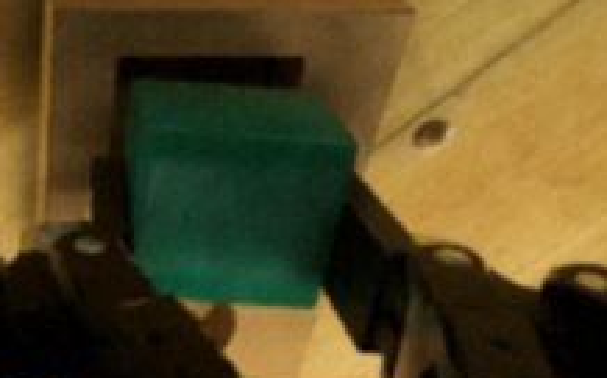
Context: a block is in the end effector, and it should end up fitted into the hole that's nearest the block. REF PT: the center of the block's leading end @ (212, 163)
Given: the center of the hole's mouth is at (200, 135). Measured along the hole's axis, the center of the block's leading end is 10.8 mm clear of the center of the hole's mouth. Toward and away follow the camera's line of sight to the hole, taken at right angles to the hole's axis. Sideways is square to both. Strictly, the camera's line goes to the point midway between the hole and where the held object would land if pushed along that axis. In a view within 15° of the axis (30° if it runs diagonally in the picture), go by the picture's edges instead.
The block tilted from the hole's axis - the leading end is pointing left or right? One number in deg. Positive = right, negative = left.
2
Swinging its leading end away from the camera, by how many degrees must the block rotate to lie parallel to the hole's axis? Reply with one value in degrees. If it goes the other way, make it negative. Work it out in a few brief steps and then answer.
Leading end at (212, 163)
20 mm back along its center line: (229, 209)
If it were straight, that would be at (239, 220)
The difference has a component of 13.0 px toward the camera
At about 3.84 px/mm, that's 13.0 / 3.84 = 3.4 mm
Its back end leans asin(3.4 / 20) = 10° that way, so its leading end points away from the camera
Answer: -10
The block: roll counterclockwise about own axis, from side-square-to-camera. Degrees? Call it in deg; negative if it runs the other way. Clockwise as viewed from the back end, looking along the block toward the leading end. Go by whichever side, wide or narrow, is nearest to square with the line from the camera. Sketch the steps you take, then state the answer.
Across its leading end, its midline runs from (121, 157) to (302, 169)
Square to the camera, that would run from (127, 195) to (301, 130)
So it's rolled about 27° clockwise
Answer: -27
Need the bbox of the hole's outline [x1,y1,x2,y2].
[103, 56, 307, 206]
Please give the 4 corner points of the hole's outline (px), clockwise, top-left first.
(117, 56), (307, 56), (270, 202), (103, 206)
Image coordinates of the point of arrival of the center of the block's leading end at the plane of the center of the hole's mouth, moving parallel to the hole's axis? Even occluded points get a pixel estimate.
(200, 137)
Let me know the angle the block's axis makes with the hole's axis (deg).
10°
